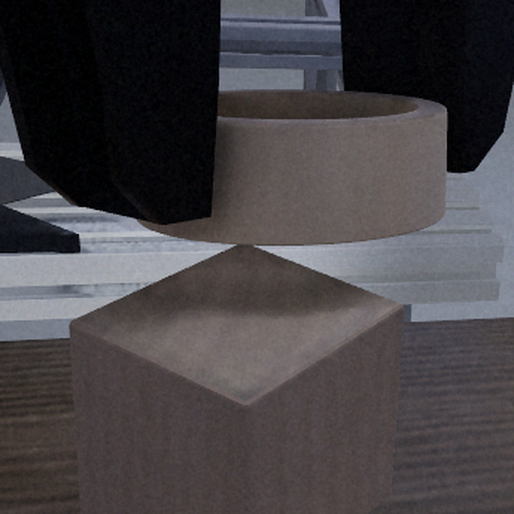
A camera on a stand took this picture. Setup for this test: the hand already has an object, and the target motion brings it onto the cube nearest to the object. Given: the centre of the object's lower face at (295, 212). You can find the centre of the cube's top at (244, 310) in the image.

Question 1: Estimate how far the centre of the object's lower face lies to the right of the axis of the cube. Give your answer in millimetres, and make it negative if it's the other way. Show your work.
Lower end at (295, 212), cube at (244, 310)
Gap along the axis ≈ 5.2 mm
Pushed straight on, it lands at (294, 245)
Its miss has a component of 49.3 px to the right
Scale that way ≈ 7.72 px/mm
Offset = 49.3 / 7.72 = 6.4 mm
So: 6.4
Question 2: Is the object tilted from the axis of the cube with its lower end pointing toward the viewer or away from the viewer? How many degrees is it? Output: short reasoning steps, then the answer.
If it were straight, the object would be seen about 65° from end-on
It's seen about 78° from end-on
Its top leans 78 - 65 = 13° away from the viewer, so its lower end points toward the viewer
So: 13° toward
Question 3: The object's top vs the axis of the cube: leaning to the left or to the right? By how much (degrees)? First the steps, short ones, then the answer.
Lower end at (295, 212)
10 mm back along its center line: (294, 141)
If it were straight, that would be at (296, 145)
The difference has a component of 1.8 px to the left
At about 7.49 px/mm, that's 1.8 / 7.49 = 0.2 mm
Its top leans asin(0.2 / 10) = 1° that way, so its lower end points to the right
So: 1° left
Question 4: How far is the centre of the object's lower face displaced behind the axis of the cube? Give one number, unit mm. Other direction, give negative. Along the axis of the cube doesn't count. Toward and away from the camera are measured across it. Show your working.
Lower end at (295, 212), cube at (244, 310)
Gap along the axis ≈ 5.2 mm
Pushed straight on, it lands at (294, 245)
Its miss has a component of 65.2 px away from the viewer
Scale that way ≈ 3.58 px/mm
Offset = 65.2 / 3.58 = 18.2 mm
So: 18.2
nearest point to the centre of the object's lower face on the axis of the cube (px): (244, 274)
